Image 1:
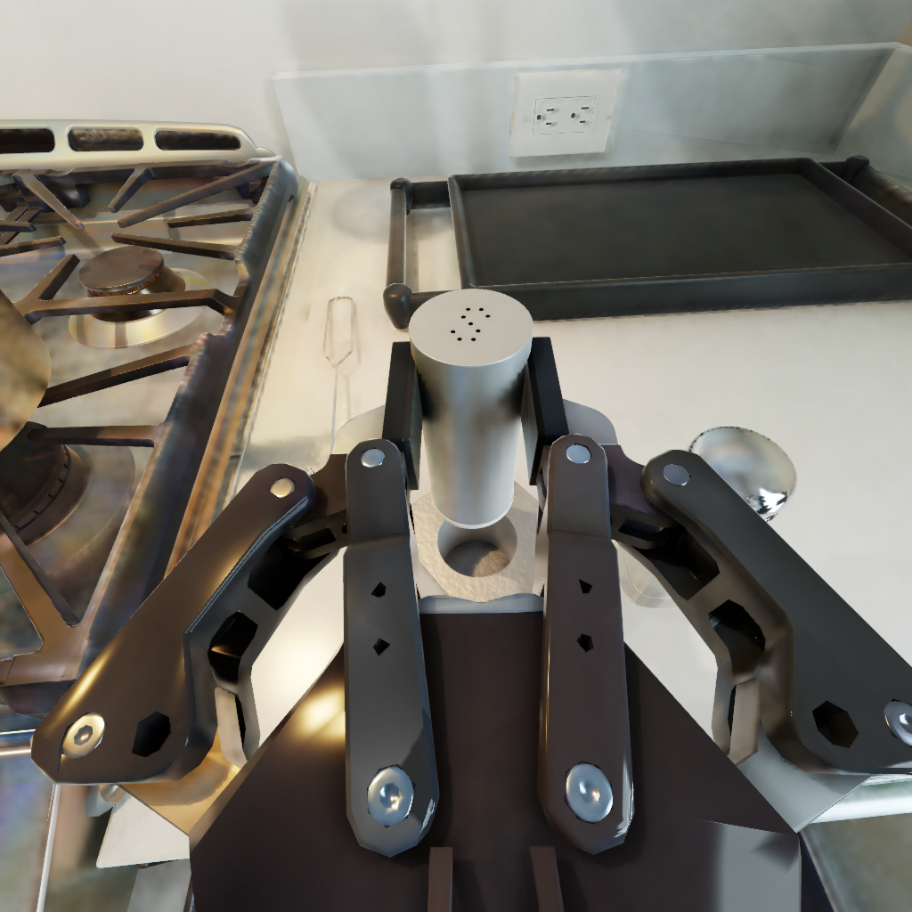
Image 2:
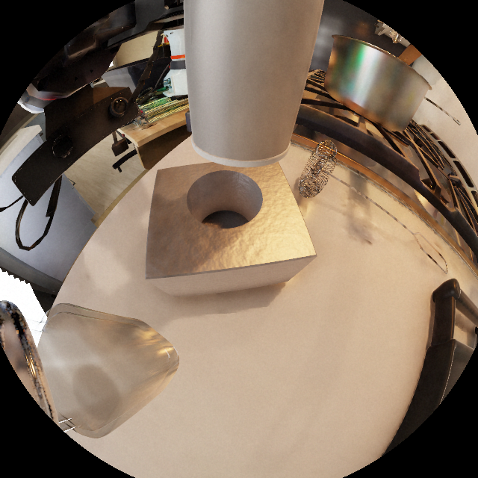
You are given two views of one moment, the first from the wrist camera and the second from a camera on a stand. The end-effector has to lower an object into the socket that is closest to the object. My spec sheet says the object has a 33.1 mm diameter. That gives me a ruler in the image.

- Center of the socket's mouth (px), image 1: (477, 539)
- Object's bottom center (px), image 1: (471, 492)
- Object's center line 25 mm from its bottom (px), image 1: (471, 454)
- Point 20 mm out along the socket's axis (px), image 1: (478, 516)
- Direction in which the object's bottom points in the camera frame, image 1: [0.03, 0.60, 0.80]
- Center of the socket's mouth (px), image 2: (224, 195)
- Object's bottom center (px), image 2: (240, 138)
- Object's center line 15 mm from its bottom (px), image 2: (244, 97)
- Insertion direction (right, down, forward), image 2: [-0.06, 0.46, 0.89]
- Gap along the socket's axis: 30.8 mm
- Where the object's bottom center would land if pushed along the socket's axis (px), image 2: (236, 196)
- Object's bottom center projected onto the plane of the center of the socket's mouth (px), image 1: (471, 529)
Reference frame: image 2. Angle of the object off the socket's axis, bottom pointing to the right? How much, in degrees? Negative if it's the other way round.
0
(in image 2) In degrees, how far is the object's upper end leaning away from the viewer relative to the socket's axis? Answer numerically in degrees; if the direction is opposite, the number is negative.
1
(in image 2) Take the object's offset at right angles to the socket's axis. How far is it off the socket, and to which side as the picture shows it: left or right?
5.5 mm to the right
